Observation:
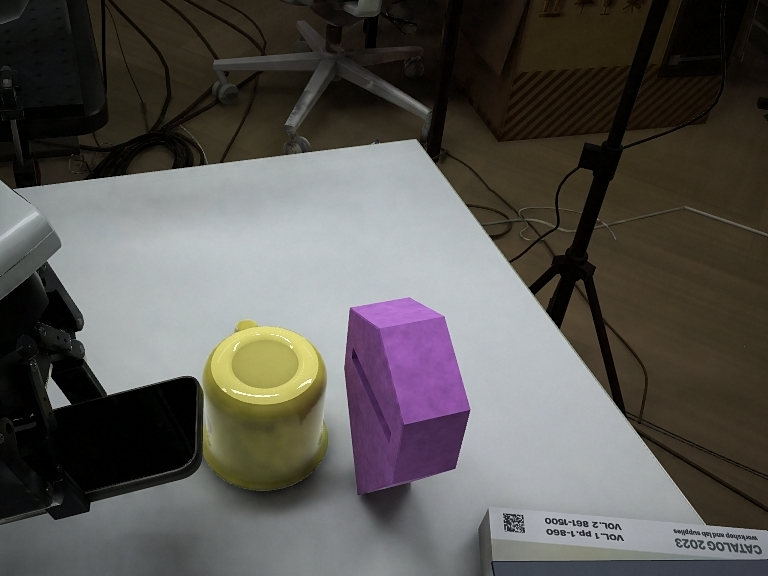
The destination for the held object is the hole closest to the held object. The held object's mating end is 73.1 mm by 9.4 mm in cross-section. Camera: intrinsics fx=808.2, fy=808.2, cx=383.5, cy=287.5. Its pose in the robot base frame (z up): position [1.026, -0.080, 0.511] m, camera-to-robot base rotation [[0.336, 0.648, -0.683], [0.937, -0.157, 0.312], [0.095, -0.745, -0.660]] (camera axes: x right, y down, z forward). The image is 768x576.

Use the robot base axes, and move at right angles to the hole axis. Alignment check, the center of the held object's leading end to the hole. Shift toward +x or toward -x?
+x
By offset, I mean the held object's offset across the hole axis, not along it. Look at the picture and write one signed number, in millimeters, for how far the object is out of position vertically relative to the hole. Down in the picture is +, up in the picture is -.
-4.9 mm
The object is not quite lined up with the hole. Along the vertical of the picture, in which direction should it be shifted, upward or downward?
Downward
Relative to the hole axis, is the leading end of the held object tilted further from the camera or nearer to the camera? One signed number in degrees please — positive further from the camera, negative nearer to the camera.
-20
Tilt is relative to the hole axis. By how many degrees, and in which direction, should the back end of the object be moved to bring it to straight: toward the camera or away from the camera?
20°, toward the camera
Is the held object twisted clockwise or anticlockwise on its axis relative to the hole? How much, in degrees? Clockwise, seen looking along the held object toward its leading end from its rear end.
2° anticlockwise
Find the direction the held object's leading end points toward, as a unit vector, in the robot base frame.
[0.18, 0.94, 0.30]
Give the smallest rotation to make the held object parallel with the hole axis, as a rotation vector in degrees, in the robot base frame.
[-17, 0, 11]
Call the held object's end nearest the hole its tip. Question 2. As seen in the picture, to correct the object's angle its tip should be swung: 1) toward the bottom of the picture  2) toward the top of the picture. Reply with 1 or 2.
1
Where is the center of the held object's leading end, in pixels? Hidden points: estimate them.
(201, 420)
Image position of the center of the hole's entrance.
(370, 393)
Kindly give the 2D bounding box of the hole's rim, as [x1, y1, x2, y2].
[351, 346, 391, 444]
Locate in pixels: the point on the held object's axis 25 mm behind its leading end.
(161, 430)
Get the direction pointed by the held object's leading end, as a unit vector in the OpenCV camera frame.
[0.97, -0.25, -0.03]
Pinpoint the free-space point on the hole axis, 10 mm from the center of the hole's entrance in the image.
(355, 396)
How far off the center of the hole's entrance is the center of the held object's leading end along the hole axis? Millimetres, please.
107.8 mm
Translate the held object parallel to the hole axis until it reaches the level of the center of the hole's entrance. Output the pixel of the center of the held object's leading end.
(369, 385)
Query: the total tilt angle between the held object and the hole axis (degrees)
20
